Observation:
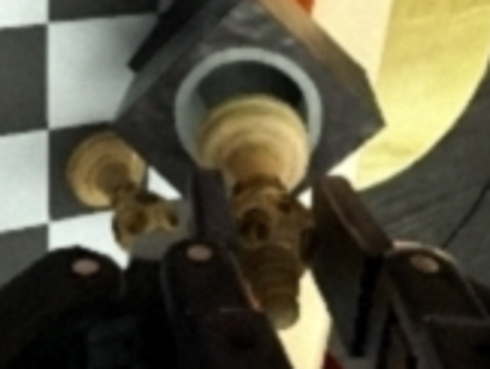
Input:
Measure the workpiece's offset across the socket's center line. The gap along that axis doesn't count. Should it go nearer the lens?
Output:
Yes
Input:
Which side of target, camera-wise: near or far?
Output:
Far.
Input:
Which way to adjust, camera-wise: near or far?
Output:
Near.
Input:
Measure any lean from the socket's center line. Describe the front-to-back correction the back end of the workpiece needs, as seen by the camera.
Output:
Leaning toward the camera
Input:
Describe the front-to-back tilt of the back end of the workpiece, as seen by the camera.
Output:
Leaning away from the camera
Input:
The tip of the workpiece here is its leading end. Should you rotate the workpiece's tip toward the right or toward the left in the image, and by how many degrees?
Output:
Toward the right, 7°
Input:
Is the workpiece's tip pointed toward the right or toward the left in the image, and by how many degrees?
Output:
Toward the left, 7°
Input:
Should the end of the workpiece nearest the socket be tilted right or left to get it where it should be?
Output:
right
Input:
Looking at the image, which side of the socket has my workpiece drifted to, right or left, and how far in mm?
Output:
Right, 1.3 mm
